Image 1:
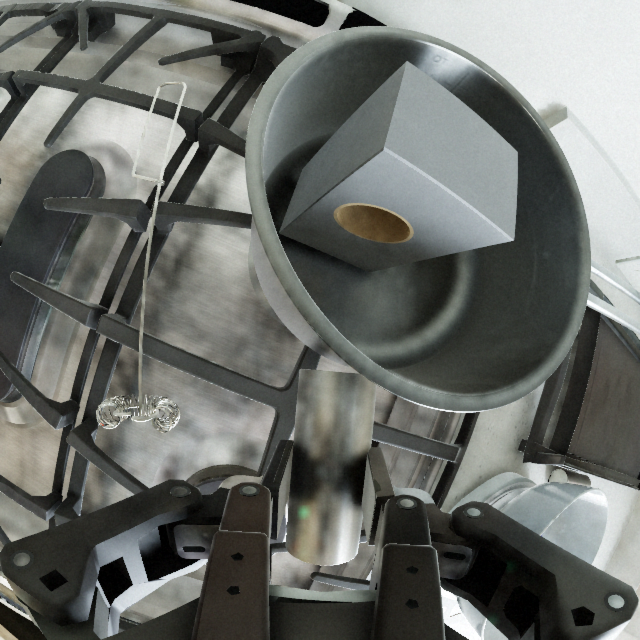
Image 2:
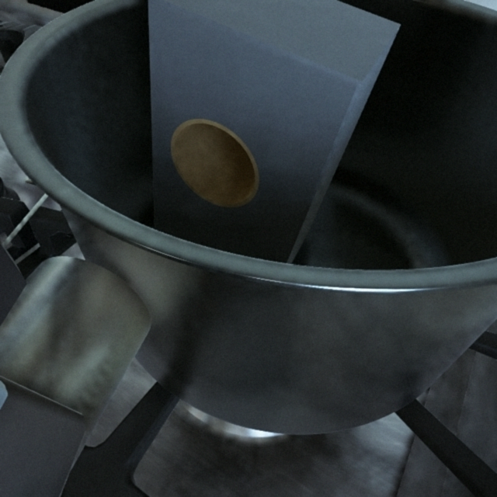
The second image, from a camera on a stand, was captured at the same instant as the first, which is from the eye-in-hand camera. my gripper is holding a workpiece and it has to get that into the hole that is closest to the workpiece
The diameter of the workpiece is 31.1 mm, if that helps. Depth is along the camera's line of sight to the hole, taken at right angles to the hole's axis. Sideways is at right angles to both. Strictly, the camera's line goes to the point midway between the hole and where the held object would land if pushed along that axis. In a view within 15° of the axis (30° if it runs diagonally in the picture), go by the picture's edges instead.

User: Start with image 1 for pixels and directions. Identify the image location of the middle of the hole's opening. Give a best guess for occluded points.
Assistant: (373,224)
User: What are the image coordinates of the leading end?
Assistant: (338,372)
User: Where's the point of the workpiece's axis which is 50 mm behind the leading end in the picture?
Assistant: (327,491)
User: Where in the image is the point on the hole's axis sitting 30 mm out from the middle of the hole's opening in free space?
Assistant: (355,288)
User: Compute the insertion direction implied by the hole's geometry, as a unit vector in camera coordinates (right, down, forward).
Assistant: [0.28, -0.95, 0.12]
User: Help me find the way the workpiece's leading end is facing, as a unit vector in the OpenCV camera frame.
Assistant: [0.09, -0.98, 0.16]
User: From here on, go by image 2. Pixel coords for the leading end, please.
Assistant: (94,301)
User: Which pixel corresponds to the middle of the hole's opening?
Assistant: (213,166)
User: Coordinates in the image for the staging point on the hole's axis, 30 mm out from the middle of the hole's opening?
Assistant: (165,218)
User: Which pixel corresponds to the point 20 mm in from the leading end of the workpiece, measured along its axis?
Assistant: (44,370)
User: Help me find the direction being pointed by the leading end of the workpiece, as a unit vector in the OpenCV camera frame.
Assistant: [0.27, -0.65, 0.71]
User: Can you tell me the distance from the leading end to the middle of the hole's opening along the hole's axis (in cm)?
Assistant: 6.45 cm
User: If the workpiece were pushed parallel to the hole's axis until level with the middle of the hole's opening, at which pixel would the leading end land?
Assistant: (219,166)
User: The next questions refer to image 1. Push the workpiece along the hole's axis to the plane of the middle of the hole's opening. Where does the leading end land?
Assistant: (379,226)
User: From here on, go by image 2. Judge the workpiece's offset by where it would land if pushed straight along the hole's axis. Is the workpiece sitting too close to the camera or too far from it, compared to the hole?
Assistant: Too close
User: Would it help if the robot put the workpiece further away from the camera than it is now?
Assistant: Yes
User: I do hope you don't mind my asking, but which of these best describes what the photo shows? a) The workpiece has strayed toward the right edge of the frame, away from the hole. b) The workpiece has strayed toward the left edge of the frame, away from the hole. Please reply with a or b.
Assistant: a
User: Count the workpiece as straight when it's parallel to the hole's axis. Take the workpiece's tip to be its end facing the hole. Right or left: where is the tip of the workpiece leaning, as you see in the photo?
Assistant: left
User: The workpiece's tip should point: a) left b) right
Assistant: b
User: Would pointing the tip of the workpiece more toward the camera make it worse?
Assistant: No
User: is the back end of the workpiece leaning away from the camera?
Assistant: no
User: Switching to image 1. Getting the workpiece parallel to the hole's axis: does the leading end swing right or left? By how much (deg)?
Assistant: Right, 12 degrees
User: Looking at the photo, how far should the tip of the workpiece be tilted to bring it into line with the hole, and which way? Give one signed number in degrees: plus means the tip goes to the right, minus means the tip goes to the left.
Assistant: 12°
